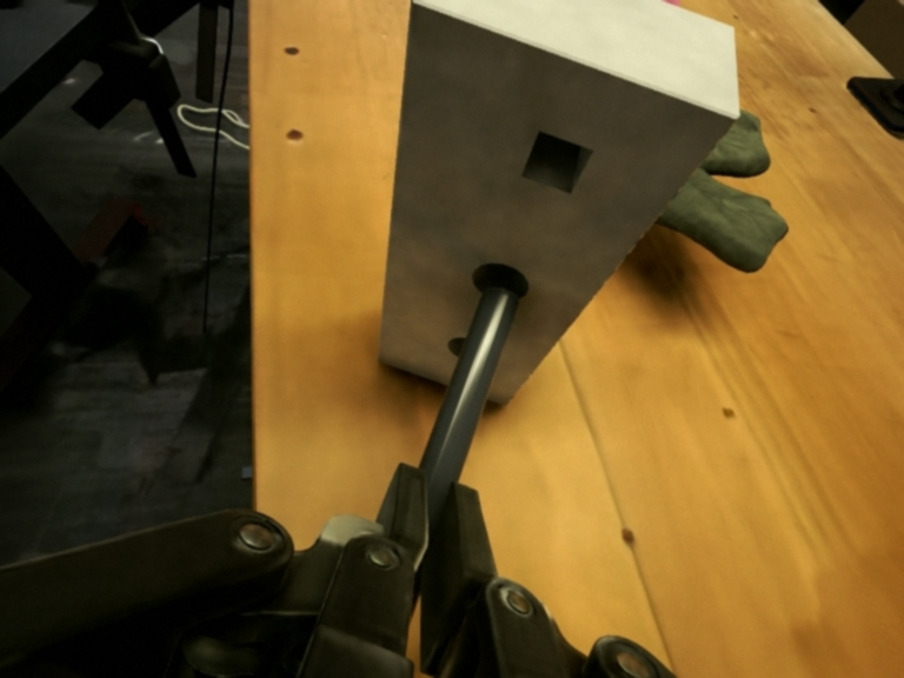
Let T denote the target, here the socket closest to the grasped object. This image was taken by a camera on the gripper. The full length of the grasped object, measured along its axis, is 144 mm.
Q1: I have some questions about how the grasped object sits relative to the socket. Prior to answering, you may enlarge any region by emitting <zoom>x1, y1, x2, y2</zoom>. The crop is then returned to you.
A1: <zoom>410, 220, 600, 410</zoom>
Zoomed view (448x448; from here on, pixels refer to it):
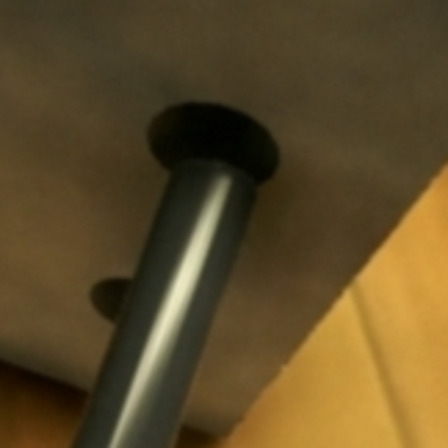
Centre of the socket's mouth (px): [212, 148]
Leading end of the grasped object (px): [218, 173]
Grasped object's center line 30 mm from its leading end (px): [141, 395]
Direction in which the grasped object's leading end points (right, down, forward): [0.33, -0.90, 0.28]
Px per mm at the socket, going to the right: 7.9
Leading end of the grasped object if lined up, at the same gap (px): [207, 166]
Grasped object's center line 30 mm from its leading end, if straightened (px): [159, 379]
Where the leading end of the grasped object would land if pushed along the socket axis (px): [224, 155]
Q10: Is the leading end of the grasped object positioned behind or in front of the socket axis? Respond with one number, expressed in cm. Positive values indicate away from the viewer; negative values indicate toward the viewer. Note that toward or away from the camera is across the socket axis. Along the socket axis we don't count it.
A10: 0.07
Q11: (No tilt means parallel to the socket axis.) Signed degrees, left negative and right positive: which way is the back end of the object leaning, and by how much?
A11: -3°
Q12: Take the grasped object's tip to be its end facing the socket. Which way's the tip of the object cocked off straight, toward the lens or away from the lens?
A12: Toward
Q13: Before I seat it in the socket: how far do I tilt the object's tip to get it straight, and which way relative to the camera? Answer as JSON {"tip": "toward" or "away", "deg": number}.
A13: {"tip": "away", "deg": 14}
